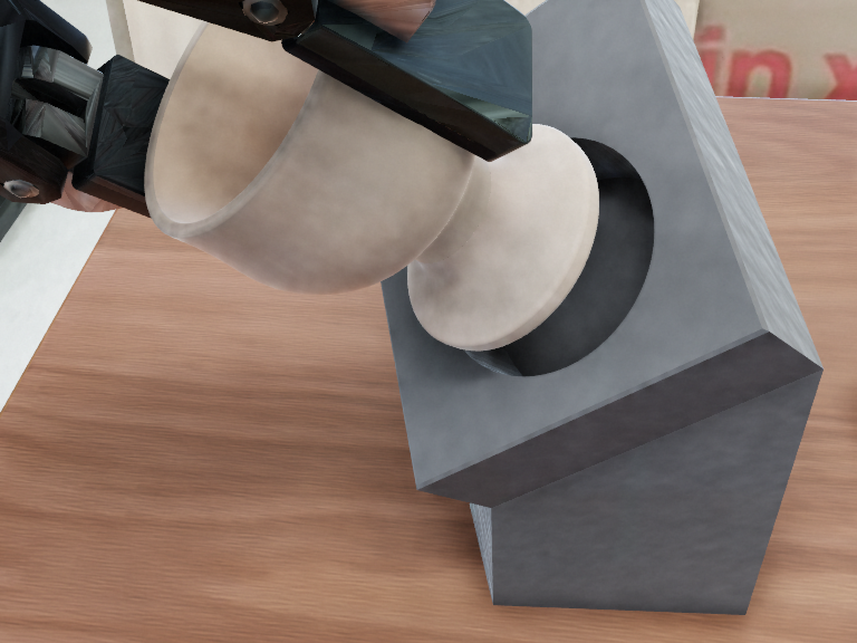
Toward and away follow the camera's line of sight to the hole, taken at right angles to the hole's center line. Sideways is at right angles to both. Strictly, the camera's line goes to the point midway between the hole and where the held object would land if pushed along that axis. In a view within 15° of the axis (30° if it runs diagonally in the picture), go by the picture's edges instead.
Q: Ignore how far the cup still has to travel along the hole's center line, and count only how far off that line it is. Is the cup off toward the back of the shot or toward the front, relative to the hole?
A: Toward the back

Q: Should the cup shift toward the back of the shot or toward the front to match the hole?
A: Toward the front

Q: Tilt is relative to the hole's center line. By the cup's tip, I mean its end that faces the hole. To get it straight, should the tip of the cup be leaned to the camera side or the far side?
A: Lean it 8° to the far side.

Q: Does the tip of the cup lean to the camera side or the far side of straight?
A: It leans to the camera side, by 8°.
